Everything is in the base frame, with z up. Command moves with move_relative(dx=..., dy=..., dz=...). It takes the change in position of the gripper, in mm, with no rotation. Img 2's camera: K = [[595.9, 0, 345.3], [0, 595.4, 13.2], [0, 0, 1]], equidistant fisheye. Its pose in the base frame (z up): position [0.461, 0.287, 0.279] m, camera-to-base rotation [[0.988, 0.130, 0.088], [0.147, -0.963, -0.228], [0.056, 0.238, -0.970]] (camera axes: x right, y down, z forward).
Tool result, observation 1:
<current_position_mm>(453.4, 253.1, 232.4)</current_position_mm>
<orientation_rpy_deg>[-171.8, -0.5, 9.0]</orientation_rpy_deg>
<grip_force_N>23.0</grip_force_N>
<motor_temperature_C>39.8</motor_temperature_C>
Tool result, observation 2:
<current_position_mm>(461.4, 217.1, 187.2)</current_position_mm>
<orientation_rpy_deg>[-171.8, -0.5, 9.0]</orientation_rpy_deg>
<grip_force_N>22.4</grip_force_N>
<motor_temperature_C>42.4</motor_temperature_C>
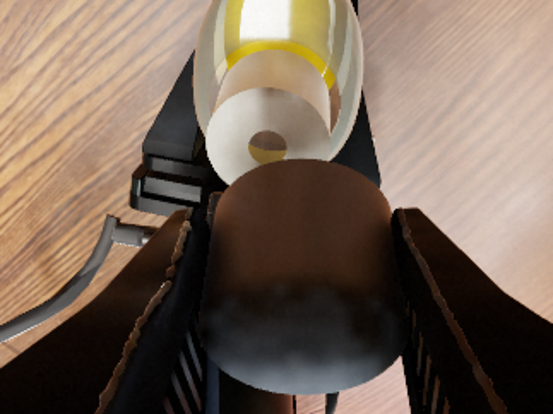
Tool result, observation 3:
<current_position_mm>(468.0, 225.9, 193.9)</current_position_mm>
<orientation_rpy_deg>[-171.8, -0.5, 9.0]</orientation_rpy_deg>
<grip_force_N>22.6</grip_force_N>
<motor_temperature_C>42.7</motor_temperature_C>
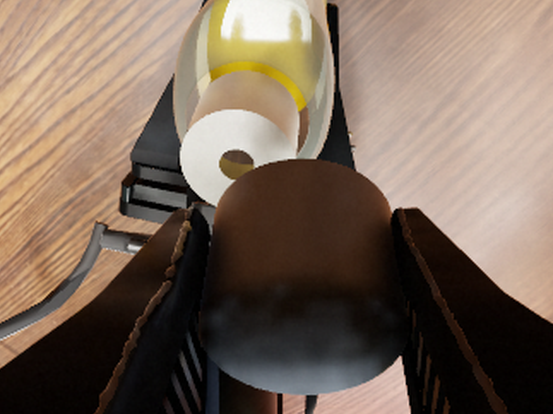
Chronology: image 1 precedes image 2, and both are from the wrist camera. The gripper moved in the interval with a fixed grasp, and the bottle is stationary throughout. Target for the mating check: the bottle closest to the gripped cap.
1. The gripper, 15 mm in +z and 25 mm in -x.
move_relative(dx=-25.0, dy=0.0, dz=15.0)
